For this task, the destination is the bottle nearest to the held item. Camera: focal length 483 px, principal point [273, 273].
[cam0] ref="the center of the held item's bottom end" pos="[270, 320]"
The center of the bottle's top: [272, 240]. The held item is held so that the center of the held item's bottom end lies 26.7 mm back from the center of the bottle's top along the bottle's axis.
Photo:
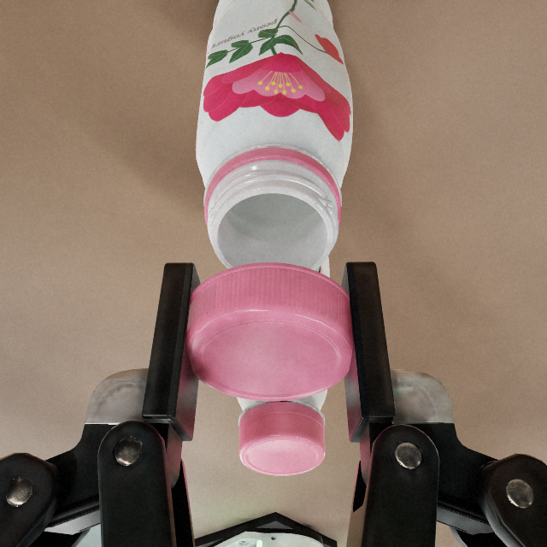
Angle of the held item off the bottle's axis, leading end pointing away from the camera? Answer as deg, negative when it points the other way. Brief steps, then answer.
If it were straight, the held item would be seen about 48° from end-on
It's seen about 53° from end-on
Its rear end leans 53 - 48 = 5° away from the camera, so its leading end points toward the camera
Answer: -5
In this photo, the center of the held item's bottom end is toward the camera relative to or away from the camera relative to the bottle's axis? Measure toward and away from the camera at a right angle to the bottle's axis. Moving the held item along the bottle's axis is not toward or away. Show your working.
Leading end at [270, 320], bottle at [272, 240]
Gap along the axis ≈ 26.7 mm
Pushed straight on, it lands at [270, 249]
Its miss has a component of 9.7 px away from the camera
Scale that way ≈ 2.76 px/mm
Offset = 9.7 / 2.76 = 3.5 mm
Answer: Away
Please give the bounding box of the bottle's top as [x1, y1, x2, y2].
[210, 186, 334, 285]
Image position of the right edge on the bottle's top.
[335, 240]
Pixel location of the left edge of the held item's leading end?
[185, 319]
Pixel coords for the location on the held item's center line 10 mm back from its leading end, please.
[269, 355]
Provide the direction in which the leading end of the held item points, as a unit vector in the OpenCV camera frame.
[0.01, -0.74, 0.67]
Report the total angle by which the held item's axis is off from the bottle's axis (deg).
5 degrees
